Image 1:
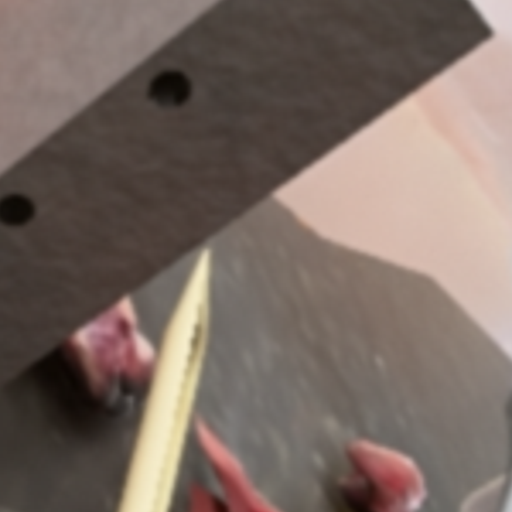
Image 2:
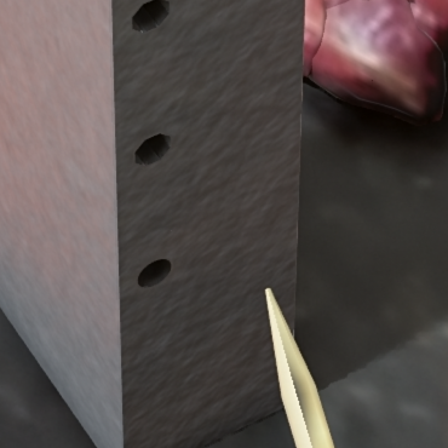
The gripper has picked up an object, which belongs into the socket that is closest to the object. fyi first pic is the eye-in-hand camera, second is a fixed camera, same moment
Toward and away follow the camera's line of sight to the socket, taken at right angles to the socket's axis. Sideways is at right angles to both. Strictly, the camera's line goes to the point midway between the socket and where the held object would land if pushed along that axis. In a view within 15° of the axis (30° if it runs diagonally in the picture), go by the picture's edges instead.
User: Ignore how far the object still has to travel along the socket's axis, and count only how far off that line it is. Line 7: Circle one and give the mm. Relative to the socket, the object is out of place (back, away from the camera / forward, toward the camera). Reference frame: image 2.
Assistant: Back, away from the camera, 2.6 mm

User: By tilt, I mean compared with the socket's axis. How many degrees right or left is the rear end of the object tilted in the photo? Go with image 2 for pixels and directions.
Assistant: 19° left.

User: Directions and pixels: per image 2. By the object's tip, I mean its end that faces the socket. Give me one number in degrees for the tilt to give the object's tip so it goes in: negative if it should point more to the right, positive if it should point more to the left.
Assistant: +19°

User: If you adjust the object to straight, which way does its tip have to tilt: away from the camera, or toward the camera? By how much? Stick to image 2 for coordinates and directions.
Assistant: Away from the camera, 7 degrees

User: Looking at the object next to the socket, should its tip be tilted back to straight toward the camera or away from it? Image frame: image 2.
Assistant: Its tip should be tilted back away from the camera.

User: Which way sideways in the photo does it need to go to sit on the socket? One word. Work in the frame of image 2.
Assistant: left

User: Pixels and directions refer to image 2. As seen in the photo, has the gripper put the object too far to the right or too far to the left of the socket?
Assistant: It has put it too far to the right.

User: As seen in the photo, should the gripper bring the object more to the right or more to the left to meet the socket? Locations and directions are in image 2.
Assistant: It should bring it more to the left.
